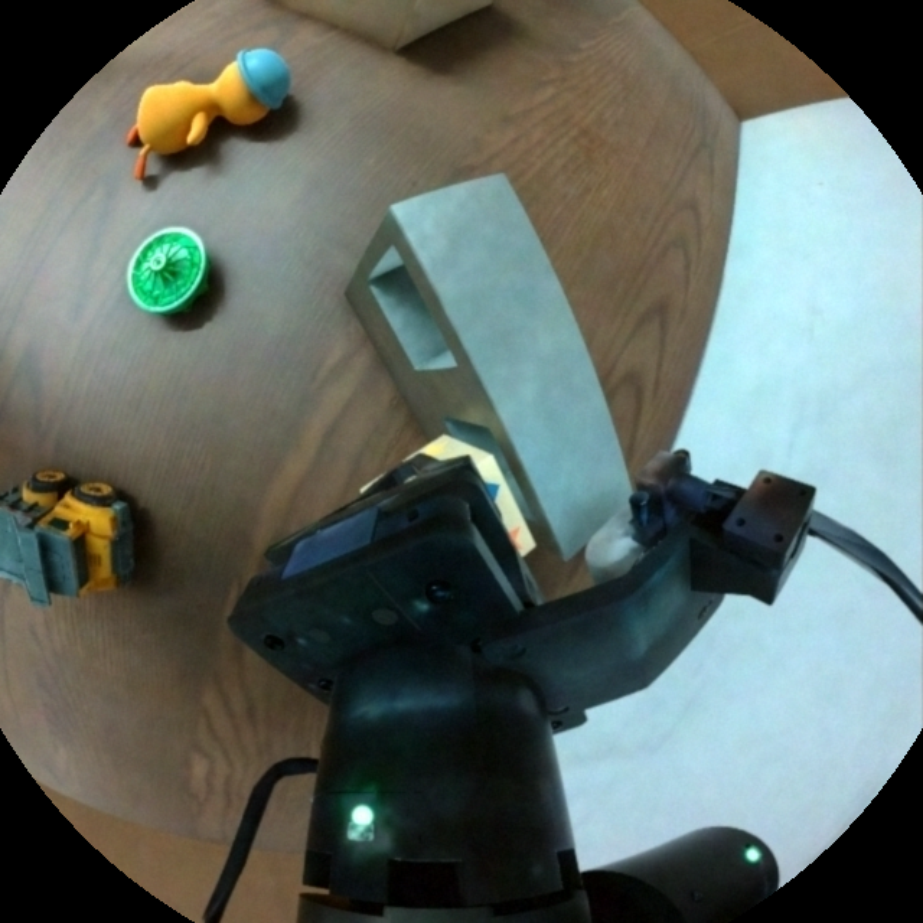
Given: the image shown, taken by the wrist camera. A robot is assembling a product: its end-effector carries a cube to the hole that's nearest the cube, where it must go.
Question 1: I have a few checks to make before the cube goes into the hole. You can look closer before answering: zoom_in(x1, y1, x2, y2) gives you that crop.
zoom_in(390, 390, 620, 620)
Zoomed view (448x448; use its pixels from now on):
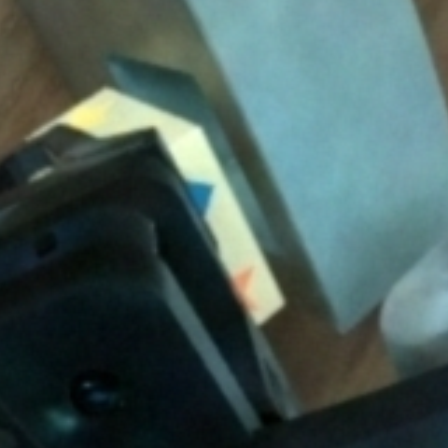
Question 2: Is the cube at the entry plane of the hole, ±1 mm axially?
no
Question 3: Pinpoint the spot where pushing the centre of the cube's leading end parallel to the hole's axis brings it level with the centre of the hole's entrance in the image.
[211, 175]
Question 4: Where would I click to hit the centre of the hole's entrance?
[187, 149]
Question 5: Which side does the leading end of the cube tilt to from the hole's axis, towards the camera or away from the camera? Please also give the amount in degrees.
towards, 1°
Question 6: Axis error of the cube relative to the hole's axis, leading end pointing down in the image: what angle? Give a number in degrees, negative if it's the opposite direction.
1
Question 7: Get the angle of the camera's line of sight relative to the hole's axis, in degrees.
73°
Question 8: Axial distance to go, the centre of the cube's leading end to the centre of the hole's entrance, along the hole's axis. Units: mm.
5.5 mm
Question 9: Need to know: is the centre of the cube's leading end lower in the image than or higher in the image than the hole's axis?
lower
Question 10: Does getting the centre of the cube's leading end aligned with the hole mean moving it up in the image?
yes
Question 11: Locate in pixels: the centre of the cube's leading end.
[193, 189]
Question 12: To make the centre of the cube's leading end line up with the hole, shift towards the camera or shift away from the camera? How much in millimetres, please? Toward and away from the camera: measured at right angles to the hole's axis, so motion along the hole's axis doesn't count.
Unclear from this view: probably between 0.0 mm and 11.0 mm away. I'd look again from closer, or from another side.
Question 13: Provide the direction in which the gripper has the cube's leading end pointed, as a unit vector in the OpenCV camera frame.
[0.80, -0.55, 0.23]
